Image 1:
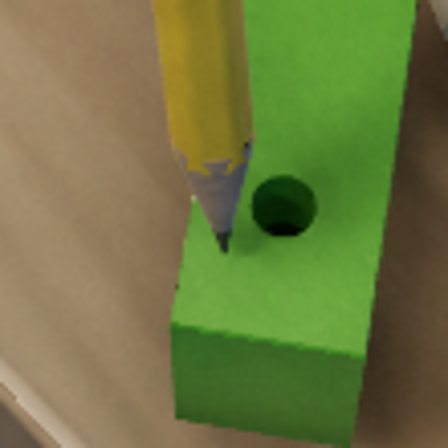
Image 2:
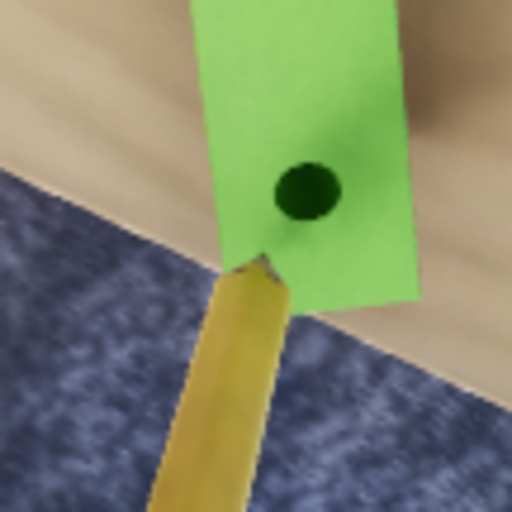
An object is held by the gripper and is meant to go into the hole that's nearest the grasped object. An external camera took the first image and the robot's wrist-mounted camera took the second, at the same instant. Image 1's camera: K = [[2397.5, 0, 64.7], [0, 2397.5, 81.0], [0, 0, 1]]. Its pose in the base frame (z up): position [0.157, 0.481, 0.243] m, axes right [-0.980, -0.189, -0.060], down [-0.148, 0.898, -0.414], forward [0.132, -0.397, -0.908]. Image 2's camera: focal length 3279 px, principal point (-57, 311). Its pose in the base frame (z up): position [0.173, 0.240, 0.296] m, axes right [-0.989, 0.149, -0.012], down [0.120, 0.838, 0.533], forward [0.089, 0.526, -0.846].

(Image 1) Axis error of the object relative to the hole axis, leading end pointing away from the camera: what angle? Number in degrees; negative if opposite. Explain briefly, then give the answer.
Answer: Leading end at (224, 251)
20 mm back along its center line: (209, 112)
If it were straight, that would be at (224, 170)
The difference has a component of 62.0 px further from the camera
At about 10.59 px/mm, that's 62.0 / 10.59 = 5.9 mm
Its rear end leans asin(5.9 / 20) = 17° that way, so its leading end points nearer to the camera
Answer: -17

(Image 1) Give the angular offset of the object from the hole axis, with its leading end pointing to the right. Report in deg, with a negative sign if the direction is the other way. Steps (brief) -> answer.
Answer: Leading end at (224, 251)
20 mm back along its center line: (209, 112)
If it were straight, that would be at (224, 170)
The difference has a component of 17.5 px to the left
At about 11.53 px/mm, that's 17.5 / 11.53 = 1.5 mm
Its rear end leans asin(1.5 / 20) = 4° that way, so its leading end points to the right
Answer: 4

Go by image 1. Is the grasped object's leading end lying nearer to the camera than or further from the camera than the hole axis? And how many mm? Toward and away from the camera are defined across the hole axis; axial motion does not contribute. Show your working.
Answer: Image 1: leading end at (224, 251), hole at (283, 206)
Image 2: leading end at (263, 255), hole at (307, 192)
Let g be the gap along the axis, d the offset away from image 1's camera, and s the offset to the right in image 1
s ≈ -5.4 mm
In image 1 it looks -4.6 mm out along the axis: 0.37 g + 0.93 d + 0.03 s = -4.6
In image 2 it looks 5.2 mm out along the axis: 0.51 g - 0.86 d - 0.07 s = 5.2
Solving: g = 0.8 mm, d = -5.1 mm
Answer: Nearer, 5.1 mm
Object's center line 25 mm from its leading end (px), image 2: (243, 334)
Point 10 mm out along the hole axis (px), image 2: (316, 248)
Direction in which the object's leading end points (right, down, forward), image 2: [0.16, -0.29, 0.94]
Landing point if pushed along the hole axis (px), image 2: (263, 250)
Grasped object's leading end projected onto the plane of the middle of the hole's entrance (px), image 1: (224, 254)

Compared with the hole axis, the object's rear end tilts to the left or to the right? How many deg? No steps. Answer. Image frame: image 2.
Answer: Left, 6 degrees

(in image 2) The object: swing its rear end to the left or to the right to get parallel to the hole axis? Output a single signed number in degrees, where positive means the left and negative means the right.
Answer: -6
